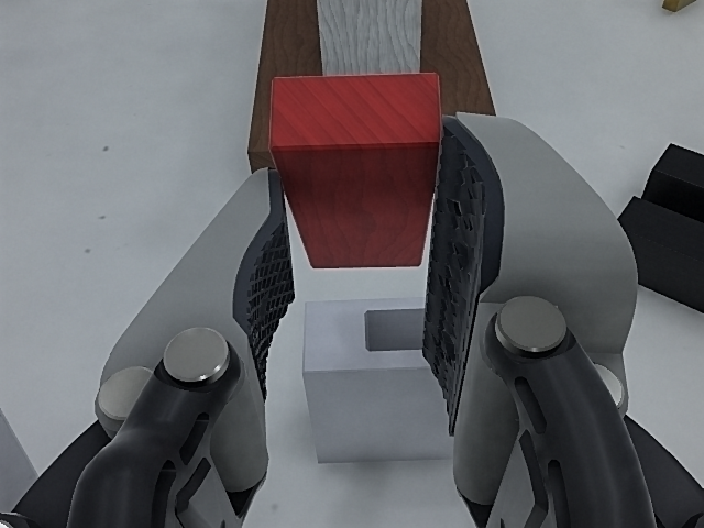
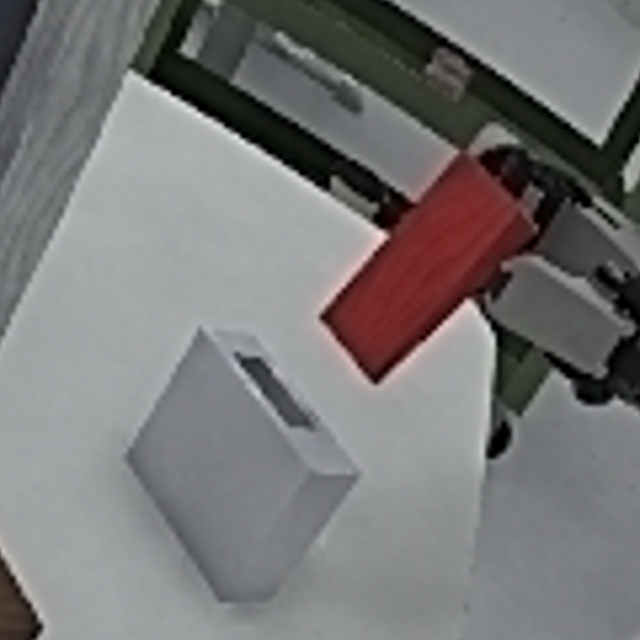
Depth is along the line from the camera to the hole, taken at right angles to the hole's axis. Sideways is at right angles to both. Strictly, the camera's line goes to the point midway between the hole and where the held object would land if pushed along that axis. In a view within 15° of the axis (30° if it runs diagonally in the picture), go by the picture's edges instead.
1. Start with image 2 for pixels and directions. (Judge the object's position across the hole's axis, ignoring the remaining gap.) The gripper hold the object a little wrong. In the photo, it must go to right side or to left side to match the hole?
Left side
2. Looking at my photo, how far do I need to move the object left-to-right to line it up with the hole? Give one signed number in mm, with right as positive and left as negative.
-11.8 mm
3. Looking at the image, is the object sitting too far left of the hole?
No
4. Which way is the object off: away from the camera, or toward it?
toward
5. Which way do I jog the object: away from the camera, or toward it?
away
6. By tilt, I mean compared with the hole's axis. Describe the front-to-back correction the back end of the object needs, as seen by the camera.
Leaning toward the camera
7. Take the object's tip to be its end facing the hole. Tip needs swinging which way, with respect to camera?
Away from the camera.
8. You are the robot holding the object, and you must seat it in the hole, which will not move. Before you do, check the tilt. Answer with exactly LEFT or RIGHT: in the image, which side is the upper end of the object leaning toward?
RIGHT
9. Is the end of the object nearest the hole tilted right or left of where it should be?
left
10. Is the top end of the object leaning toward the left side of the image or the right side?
Right side
